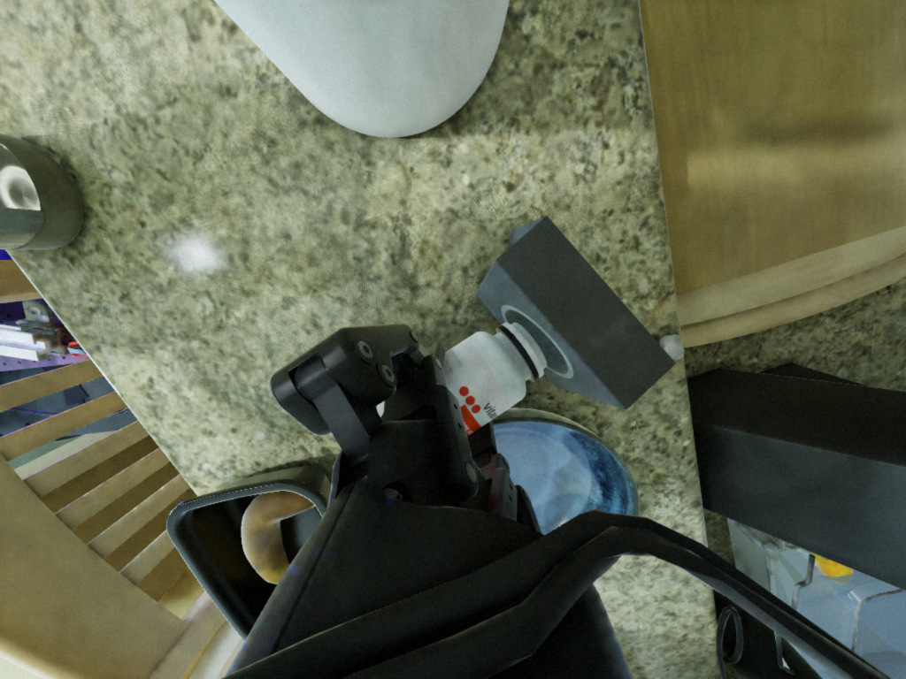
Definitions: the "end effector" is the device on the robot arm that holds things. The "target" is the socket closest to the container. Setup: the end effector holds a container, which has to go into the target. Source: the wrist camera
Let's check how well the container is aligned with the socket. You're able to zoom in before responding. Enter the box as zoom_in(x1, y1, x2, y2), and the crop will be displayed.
zoom_in(410, 290, 580, 460)
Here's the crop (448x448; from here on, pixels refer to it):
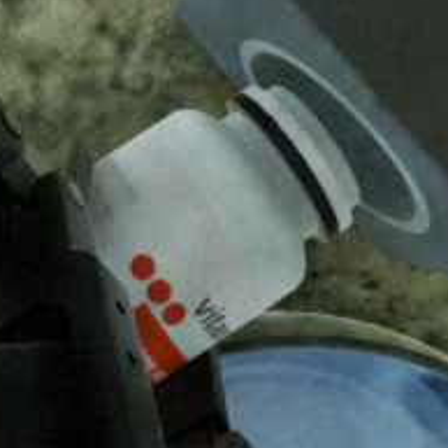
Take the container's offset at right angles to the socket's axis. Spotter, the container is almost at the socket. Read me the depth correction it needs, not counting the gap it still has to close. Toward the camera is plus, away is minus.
+3.1 mm
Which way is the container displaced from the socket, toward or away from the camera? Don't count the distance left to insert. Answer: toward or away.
away
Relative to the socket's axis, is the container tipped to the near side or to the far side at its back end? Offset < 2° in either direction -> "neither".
neither
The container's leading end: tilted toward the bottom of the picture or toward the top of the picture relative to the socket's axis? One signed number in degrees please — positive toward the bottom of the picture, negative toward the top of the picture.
8
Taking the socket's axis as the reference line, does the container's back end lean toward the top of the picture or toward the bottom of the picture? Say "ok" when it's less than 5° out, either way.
up
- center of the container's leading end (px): [313, 144]
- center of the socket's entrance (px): [327, 137]
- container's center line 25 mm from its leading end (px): [227, 202]
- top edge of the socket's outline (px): [250, 57]
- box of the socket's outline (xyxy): [250, 51, 416, 221]
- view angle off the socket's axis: 75°
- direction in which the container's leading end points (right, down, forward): [0.83, -0.55, 0.02]
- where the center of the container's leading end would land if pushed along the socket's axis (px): [322, 137]
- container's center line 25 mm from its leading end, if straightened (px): [236, 214]
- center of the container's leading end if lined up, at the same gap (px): [318, 145]
